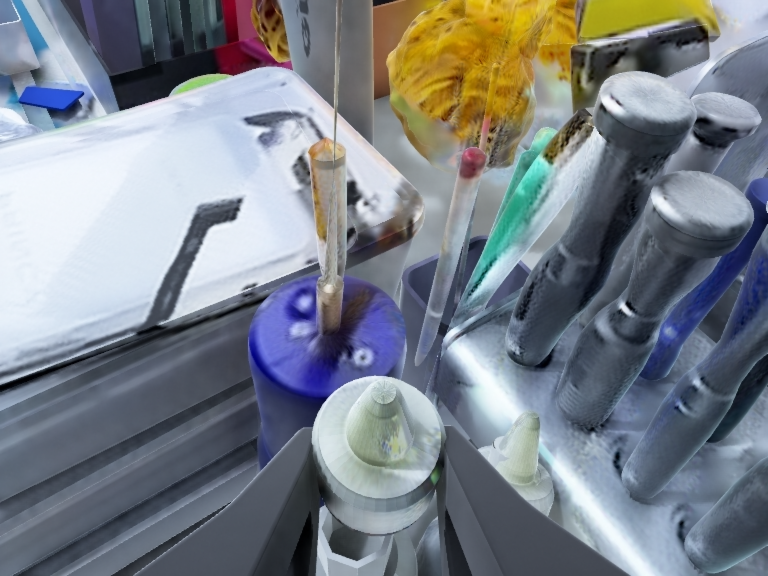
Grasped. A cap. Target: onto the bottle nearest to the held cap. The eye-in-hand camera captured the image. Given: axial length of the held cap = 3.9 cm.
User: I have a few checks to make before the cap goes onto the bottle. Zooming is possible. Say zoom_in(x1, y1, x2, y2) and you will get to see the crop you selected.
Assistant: zoom_in(130, 206, 500, 576)
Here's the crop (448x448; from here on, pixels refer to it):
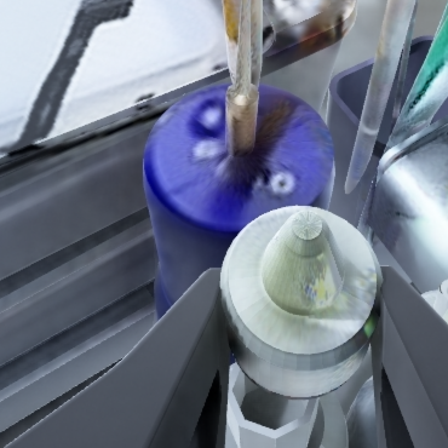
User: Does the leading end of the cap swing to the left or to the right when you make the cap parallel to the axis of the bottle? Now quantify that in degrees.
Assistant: Left, 1°
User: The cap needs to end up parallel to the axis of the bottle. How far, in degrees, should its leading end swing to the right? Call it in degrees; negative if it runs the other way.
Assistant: -1
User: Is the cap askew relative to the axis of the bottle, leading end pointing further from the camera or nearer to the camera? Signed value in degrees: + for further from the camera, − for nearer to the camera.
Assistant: 7
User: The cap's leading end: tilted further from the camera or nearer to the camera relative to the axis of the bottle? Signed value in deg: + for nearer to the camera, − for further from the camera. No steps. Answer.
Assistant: -7
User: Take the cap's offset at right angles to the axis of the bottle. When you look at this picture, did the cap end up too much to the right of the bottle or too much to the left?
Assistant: right
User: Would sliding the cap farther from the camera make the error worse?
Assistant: No
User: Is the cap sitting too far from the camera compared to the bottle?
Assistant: No
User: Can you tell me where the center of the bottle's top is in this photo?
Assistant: (272, 388)
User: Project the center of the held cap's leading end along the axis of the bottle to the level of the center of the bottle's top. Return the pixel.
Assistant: (291, 393)
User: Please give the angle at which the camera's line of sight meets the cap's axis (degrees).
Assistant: 17°
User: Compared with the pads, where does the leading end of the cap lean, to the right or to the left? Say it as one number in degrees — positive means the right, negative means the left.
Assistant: -1
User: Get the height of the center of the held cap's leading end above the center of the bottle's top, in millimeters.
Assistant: 30.4 mm
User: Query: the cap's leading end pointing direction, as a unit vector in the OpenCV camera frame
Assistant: [-0.02, 0.55, 0.83]
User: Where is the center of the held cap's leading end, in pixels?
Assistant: (297, 325)
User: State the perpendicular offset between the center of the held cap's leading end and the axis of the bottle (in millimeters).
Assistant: 3.8 mm
